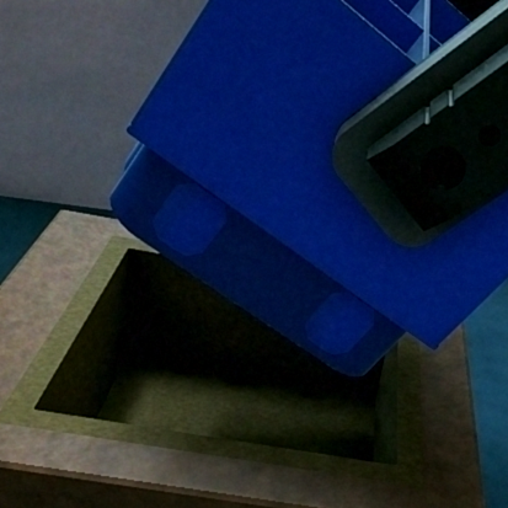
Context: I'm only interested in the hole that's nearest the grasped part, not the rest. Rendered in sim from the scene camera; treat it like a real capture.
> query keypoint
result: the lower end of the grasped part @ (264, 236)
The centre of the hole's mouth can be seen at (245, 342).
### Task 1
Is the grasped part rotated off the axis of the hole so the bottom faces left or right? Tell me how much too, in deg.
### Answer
Left, 28°
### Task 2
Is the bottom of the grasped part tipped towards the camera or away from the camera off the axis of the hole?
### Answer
Away
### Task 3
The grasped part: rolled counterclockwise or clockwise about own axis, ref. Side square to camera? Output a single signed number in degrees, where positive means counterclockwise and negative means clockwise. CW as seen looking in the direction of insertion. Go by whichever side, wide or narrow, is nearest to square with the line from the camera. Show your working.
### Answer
Across its bottom, its midline runs from (142, 150) to (373, 313)
Square to the camera, that would run from (149, 143) to (371, 323)
So it's rolled about 9° counterclockwise
Answer: 9
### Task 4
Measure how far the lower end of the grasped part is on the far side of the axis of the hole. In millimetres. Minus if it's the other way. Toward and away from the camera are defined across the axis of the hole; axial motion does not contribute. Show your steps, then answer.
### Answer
Bottom at (264, 236), hole at (245, 342)
Gap along the axis ≈ 23.2 mm
Pushed straight in, it lands at (253, 330)
Its miss has a component of 13.0 px away from the camera
Scale that way ≈ 2.42 px/mm
Offset = 13.0 / 2.42 = 5.4 mm
Answer: 5.4
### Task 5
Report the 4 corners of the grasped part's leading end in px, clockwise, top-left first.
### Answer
(177, 103), (380, 253), (365, 391), (96, 212)
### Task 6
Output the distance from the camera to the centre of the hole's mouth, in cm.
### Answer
19.4 cm
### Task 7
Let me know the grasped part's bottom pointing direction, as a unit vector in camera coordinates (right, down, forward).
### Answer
[-0.63, 0.61, 0.48]
